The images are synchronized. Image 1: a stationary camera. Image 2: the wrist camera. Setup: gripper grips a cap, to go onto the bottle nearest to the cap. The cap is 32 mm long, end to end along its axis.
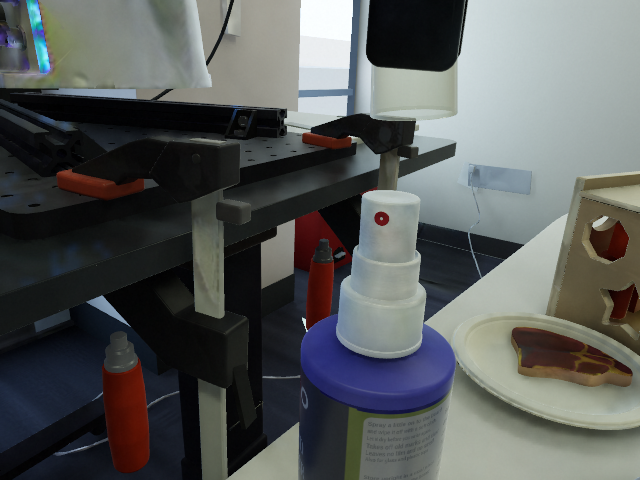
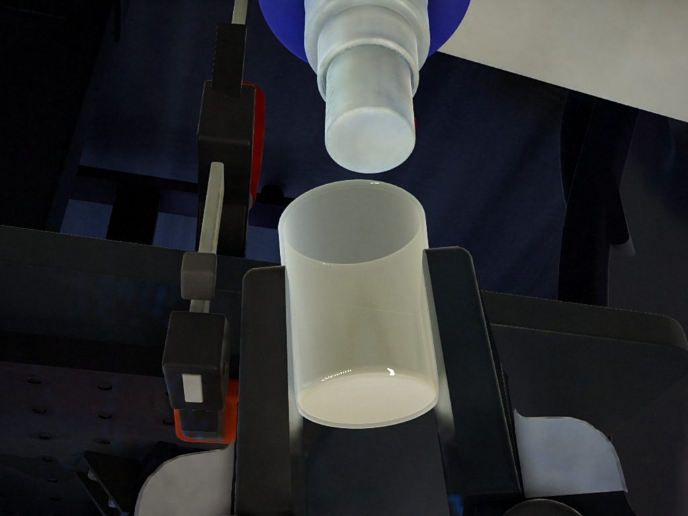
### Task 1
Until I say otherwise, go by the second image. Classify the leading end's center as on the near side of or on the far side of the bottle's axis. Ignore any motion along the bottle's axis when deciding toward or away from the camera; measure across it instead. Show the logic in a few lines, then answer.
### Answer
The second image: leading end at [352, 226], bottle at [370, 143]
The first image: leading end at [413, 114], bottle at [391, 196]
Let g be the gap along the axis, d the offset away from the second image's camera, and s the offset to the right in the second image
s ≈ -3.7 mm
In the second image it looks 13.5 mm out along the axis: 0.69 g + 0.73 d + 0.01 s = 13.5
In the first image it looks 23.5 mm out along the axis: 0.97 g + 0.04 d - 0.24 s = 23.5
Solving: g = 23.5 mm, d = -3.6 mm
=> Near side
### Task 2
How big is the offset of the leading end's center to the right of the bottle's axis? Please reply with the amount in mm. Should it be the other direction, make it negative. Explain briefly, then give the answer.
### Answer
Leading end at [352, 226], bottle at [370, 143]
Gap along the axis ≈ 23.4 mm
Pushed straight on, it lands at [350, 130]
Its miss has a component of 19.7 px left
Scale that way ≈ 5.31 px/mm
Offset = 19.7 / 5.31 = 3.7 mm
=> -3.7
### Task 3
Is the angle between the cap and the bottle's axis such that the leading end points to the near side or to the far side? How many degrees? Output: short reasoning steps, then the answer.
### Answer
If it were straight, the cap would be seen about 50° from end-on
It's seen about 54° from end-on
Its rear end leans 54 - 50 = 4° to the far side, so its leading end points to the near side
=> 4° to the near side
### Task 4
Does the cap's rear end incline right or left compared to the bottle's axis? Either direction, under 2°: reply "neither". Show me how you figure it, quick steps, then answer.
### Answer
Leading end at [352, 226]
30 mm back along its center line: [367, 394]
If it were straight, that would be at [355, 387]
The difference has a component of 12.1 px right
At about 6.98 px/mm, that's 12.1 / 6.98 = 1.7 mm
Its rear end leans asin(1.7 / 30) = 3° that way, so its leading end points left
=> Right
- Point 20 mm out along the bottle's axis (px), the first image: [397, 127]
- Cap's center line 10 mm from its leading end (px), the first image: [413, 77]
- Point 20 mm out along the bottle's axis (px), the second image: [373, 223]
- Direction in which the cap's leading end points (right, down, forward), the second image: [-0.07, -0.83, 0.55]
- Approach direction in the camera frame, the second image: [-0.01, -0.79, 0.61]
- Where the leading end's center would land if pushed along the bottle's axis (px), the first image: [404, 194]
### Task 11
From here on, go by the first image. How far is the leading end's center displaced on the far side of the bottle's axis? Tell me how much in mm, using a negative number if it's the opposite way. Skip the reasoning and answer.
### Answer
3.2
